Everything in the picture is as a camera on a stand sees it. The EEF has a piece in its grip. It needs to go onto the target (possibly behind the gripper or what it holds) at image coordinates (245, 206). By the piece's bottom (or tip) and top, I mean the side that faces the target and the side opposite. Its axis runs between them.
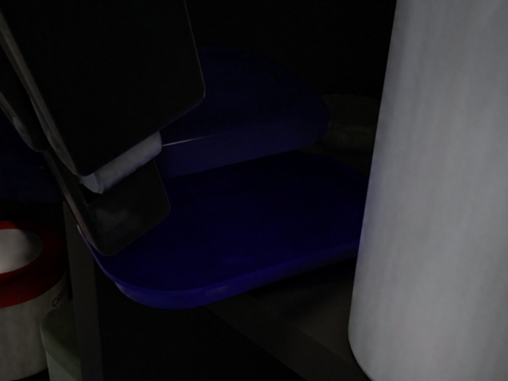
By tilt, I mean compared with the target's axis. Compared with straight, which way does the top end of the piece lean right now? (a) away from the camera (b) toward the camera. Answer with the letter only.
b
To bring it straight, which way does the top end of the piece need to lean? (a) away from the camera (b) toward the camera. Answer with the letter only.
a
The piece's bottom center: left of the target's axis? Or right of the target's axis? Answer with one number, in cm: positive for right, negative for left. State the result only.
-3.1
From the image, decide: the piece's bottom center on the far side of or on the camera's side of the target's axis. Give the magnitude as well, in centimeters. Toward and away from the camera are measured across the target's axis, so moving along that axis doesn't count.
Camera's side, 0.7 cm
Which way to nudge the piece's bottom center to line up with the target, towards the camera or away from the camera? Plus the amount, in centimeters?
Away, 0.7 cm
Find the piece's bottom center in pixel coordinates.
(151, 116)
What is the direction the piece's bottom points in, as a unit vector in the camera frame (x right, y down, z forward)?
[-0.08, 0.83, 0.56]
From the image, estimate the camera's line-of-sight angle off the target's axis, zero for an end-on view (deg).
60.1°
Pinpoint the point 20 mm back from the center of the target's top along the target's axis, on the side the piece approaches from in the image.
(247, 155)
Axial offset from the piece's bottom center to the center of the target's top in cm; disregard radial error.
3.6 cm
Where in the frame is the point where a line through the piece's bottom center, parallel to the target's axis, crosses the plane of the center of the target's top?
(154, 215)
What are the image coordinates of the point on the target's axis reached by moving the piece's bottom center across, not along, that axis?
(250, 110)
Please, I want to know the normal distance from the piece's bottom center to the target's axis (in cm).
3.2 cm
